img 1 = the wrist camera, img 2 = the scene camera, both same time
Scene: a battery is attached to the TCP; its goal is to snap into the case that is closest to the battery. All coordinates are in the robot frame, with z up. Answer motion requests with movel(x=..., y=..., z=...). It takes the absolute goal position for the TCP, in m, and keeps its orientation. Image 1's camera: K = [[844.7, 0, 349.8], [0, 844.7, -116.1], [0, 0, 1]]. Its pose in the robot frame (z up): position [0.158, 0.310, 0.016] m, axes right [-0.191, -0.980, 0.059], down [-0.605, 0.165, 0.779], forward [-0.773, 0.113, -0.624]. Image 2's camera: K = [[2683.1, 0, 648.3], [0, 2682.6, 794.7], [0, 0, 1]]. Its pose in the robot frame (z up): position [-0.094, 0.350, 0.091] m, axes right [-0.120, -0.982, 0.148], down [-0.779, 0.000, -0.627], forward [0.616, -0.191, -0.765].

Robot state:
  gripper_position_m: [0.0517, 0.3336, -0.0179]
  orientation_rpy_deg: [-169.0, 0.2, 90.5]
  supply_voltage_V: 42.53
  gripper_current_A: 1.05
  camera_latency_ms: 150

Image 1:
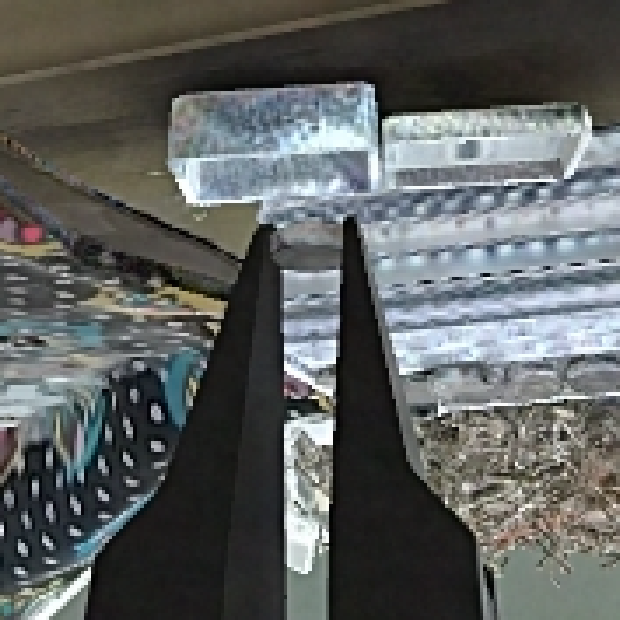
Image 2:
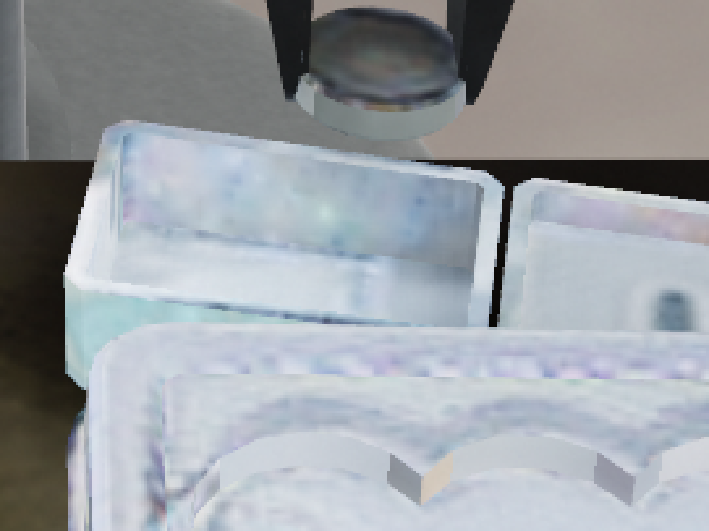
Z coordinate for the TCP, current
-0.0179
